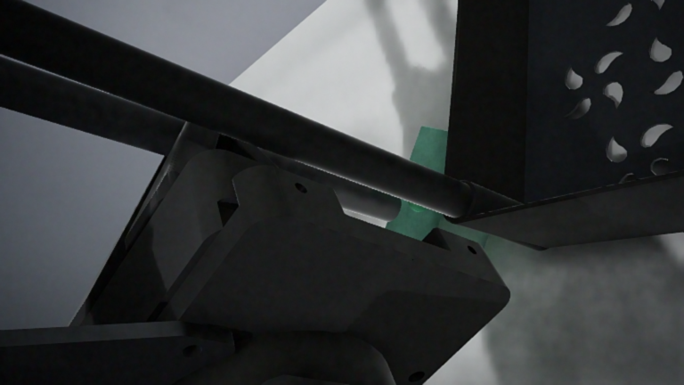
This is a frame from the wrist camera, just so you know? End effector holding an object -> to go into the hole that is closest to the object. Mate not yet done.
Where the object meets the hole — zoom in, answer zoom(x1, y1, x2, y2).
zoom(300, 140, 460, 300)
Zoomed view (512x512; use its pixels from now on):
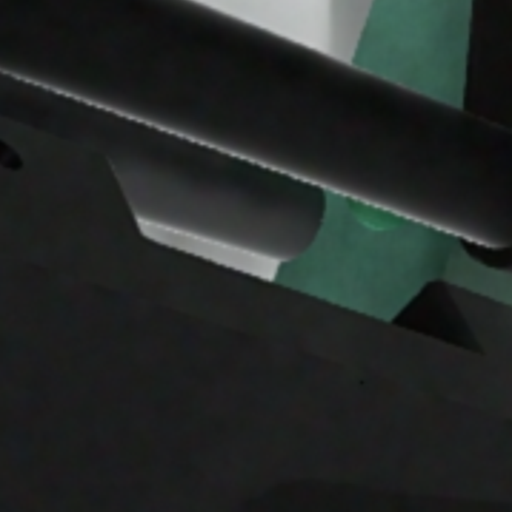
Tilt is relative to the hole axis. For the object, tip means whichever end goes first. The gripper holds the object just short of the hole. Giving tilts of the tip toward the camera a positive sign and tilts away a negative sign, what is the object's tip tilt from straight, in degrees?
-3°
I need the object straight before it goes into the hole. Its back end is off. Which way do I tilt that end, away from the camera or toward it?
Away from the camera.
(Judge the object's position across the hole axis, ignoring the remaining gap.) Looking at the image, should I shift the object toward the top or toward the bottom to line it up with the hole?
Shift it toward the top of the image.
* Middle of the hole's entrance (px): (395, 161)
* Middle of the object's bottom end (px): (291, 213)
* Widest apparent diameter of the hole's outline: 142 px
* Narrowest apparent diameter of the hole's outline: 96 px
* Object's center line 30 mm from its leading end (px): (111, 156)
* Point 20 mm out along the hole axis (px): (281, 118)
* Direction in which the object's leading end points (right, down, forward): [0.74, 0.24, 0.63]
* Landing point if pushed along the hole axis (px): (367, 240)
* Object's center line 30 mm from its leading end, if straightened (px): (104, 149)
